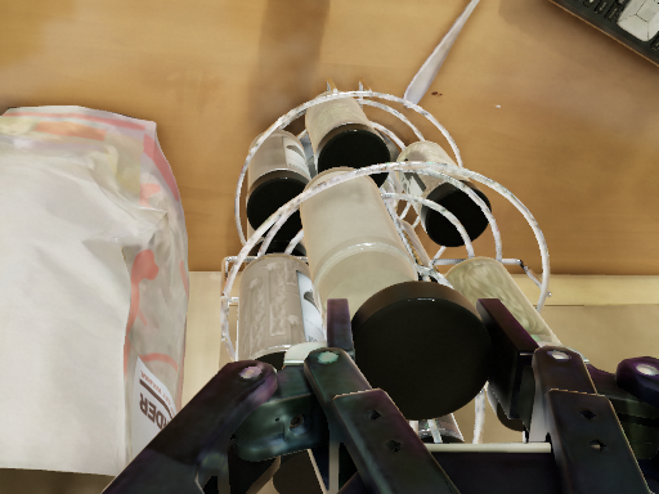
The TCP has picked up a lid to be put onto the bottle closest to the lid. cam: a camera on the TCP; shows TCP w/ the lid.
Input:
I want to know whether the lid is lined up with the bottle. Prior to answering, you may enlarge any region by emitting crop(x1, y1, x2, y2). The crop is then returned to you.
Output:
crop(250, 140, 540, 430)
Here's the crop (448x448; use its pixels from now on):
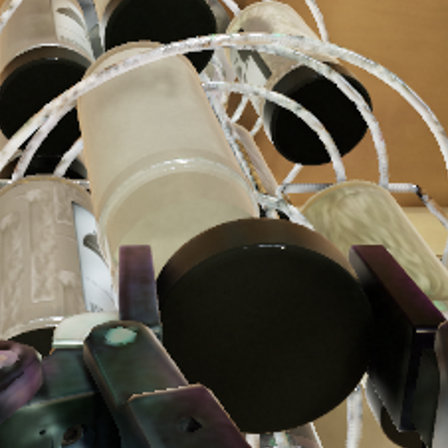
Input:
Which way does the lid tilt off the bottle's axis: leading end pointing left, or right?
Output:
Right
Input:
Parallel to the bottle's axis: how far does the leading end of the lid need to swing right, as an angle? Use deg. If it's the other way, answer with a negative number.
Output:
-4.2
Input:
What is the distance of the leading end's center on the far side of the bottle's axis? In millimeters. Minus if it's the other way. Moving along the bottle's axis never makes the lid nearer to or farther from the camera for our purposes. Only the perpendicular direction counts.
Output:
-3.5
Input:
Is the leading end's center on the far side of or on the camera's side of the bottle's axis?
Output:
Camera's side
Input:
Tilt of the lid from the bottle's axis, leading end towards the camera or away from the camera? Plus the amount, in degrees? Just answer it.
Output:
Away, 12.8 degrees
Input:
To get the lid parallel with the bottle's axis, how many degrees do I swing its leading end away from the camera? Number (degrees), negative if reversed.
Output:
-12.8
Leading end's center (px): (253, 312)
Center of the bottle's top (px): (180, 231)
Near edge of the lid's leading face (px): (224, 221)
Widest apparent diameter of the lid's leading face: 212 px
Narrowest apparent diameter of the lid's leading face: 180 px
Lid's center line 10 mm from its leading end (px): (261, 339)
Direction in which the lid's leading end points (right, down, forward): [0.01, -0.37, 0.93]
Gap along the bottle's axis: 38.0 mm
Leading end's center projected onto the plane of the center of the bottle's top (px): (213, 208)
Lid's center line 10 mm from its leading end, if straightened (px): (267, 346)
